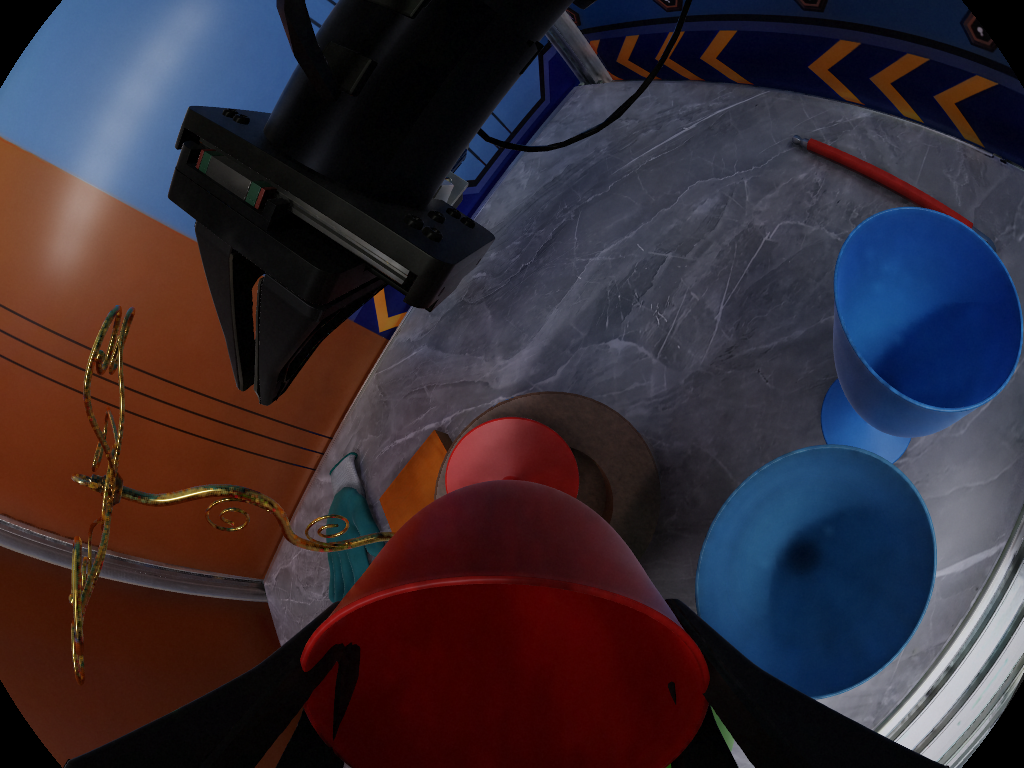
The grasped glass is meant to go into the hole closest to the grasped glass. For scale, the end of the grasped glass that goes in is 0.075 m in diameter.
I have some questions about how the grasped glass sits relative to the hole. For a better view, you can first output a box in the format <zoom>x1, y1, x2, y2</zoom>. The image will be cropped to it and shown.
<zoom>260, 238, 790, 768</zoom>
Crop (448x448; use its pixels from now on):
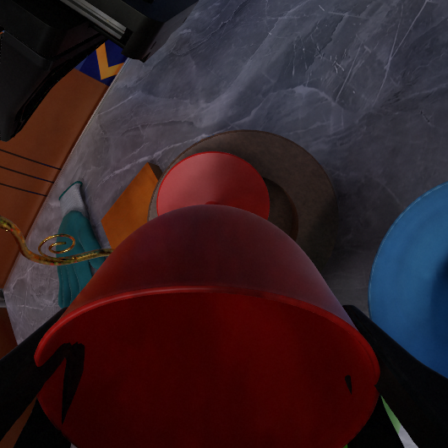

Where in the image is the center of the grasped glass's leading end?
(213, 206)

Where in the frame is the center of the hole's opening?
(245, 228)

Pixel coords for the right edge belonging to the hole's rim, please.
(298, 226)

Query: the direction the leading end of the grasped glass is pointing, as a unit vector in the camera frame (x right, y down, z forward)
[0.01, -0.08, 1.00]

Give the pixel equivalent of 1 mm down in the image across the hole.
1.3

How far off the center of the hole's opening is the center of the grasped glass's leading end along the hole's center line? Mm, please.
14.8 mm

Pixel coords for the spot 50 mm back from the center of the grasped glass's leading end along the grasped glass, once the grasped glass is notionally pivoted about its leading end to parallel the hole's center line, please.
(212, 228)

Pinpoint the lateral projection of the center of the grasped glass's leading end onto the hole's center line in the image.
(247, 234)

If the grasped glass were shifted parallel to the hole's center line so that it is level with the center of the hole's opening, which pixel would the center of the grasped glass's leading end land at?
(213, 201)

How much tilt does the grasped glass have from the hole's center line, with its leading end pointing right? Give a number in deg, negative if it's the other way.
0

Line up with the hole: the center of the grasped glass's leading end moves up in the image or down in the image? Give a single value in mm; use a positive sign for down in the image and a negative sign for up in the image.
19.7

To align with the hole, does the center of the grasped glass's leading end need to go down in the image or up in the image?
down

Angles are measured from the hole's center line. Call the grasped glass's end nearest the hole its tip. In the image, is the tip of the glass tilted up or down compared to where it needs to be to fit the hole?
up
